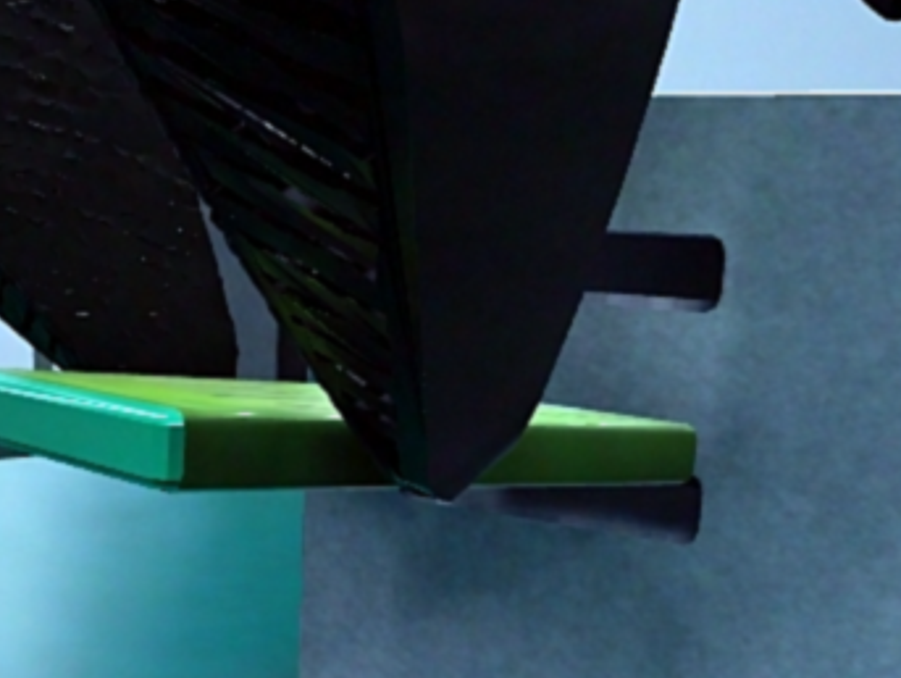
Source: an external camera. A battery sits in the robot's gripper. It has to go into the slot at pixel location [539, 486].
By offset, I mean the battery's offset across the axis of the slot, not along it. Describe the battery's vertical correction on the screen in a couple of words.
Move it down
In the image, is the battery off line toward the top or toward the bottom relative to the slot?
Toward the top
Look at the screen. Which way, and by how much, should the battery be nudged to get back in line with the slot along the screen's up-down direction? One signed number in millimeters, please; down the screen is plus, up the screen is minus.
+4.8 mm
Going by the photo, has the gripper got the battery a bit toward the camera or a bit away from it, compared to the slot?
A bit toward the camera, 7.6 mm.
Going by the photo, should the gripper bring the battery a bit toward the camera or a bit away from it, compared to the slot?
A bit away from the camera, 7.6 mm.
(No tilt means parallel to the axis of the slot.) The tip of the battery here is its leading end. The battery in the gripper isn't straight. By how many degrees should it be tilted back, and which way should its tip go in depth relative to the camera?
13.7°, tip away from the camera
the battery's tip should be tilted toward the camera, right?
no
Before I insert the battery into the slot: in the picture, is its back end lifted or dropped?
Lifted
